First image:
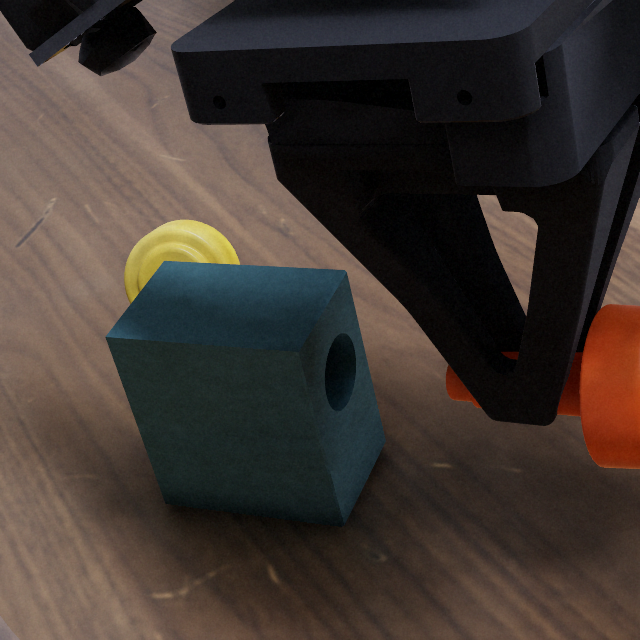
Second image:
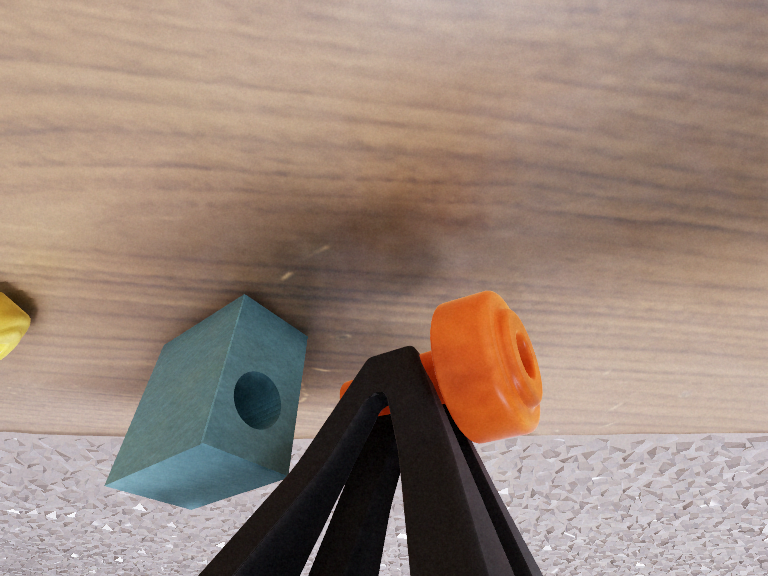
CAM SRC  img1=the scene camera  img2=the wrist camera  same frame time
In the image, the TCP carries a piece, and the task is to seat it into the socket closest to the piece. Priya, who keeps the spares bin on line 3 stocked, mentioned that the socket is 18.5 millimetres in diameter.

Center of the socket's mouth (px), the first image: (340, 372)
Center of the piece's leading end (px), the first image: (454, 378)
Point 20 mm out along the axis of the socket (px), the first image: (420, 378)
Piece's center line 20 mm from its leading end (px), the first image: (539, 382)
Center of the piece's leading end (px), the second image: (349, 398)
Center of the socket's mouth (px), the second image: (258, 399)
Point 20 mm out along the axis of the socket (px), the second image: (304, 378)
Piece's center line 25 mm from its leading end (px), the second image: (428, 379)
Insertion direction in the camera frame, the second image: [-0.80, 0.42, 0.43]
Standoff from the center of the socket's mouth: 32 mm
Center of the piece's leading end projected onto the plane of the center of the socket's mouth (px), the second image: (272, 430)
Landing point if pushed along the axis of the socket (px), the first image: (323, 367)
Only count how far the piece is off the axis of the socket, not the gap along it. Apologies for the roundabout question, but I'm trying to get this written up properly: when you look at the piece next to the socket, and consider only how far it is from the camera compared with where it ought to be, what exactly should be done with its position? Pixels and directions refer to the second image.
Move it closer to the camera
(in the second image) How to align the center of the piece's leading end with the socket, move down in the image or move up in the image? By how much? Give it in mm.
10 mm up
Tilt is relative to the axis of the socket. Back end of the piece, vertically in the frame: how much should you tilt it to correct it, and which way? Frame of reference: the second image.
6°, up
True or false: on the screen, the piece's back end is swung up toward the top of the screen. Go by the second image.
False
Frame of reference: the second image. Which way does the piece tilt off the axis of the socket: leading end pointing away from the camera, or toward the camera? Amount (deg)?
1° away
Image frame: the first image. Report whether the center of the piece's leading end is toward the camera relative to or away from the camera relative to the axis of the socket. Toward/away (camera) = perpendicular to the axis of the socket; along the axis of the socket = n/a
Toward
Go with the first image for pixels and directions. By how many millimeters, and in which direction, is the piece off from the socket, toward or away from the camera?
10 mm toward the camera
